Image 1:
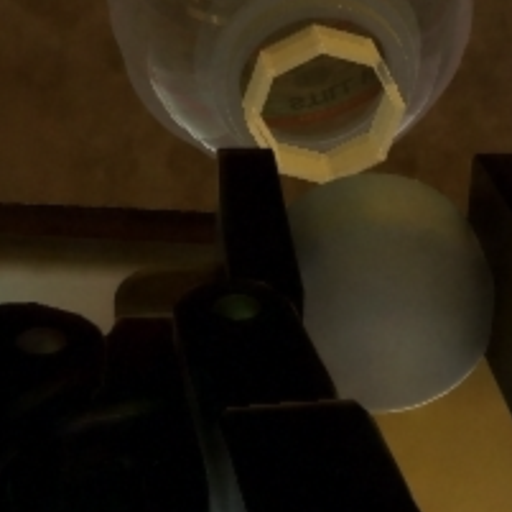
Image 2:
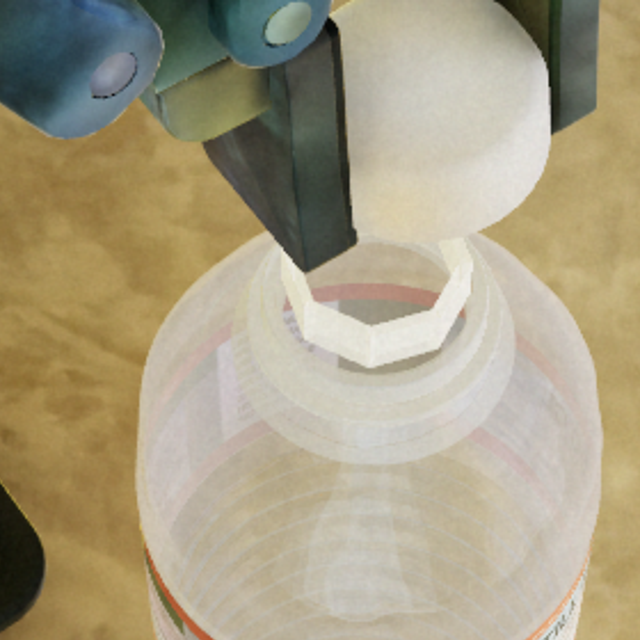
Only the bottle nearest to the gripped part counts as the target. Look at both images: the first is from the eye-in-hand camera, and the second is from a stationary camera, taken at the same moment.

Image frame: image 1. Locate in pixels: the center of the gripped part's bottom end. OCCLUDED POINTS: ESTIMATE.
(368, 273)
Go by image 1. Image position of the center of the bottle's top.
(326, 116)
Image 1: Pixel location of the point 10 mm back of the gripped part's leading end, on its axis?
(380, 316)
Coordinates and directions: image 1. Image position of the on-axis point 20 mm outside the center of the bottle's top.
(348, 185)
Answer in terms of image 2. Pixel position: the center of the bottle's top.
(377, 254)
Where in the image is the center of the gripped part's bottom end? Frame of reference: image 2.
(422, 138)
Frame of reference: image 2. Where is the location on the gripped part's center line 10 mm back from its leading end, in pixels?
(418, 81)
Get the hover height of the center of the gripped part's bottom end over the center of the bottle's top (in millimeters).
31.1 mm
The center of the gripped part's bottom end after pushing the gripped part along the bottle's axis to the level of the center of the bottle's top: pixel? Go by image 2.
(413, 287)
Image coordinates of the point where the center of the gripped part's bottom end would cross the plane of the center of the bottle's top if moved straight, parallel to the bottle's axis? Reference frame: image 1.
(330, 154)
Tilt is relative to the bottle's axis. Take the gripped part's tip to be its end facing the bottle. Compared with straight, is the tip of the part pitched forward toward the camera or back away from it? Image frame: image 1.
The tip is pitched back away from the camera.
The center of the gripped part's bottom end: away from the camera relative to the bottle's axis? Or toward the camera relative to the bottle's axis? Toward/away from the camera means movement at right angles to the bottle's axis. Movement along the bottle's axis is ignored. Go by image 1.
away
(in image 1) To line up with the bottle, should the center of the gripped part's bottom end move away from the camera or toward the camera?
toward
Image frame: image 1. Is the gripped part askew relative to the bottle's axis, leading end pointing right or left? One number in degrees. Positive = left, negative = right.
0
